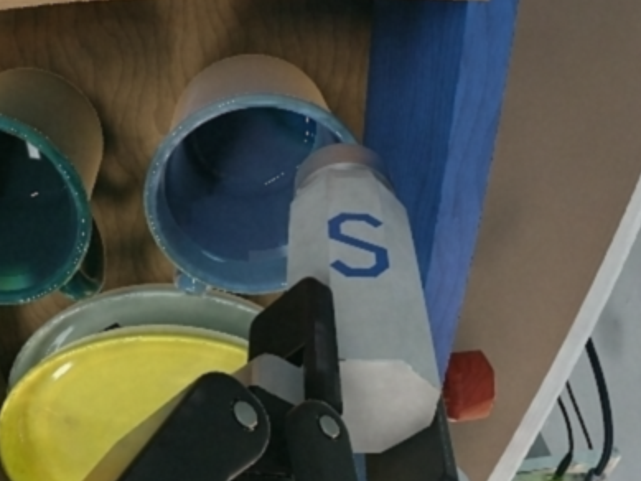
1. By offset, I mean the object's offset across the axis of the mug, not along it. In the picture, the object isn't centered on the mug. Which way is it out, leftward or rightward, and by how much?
Rightward, 28.7 mm

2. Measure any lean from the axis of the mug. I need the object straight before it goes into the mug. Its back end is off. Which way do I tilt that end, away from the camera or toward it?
Toward the camera.

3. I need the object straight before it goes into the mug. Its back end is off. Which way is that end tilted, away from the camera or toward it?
Away from the camera.

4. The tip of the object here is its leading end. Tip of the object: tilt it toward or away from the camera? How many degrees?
Away, 3°

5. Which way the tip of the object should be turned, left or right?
It should be turned to the left.

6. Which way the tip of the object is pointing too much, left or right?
It points too much to the right.

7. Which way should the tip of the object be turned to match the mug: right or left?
Left

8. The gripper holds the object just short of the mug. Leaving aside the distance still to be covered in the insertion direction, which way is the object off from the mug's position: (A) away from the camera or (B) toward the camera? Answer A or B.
B

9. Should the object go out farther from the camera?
Yes
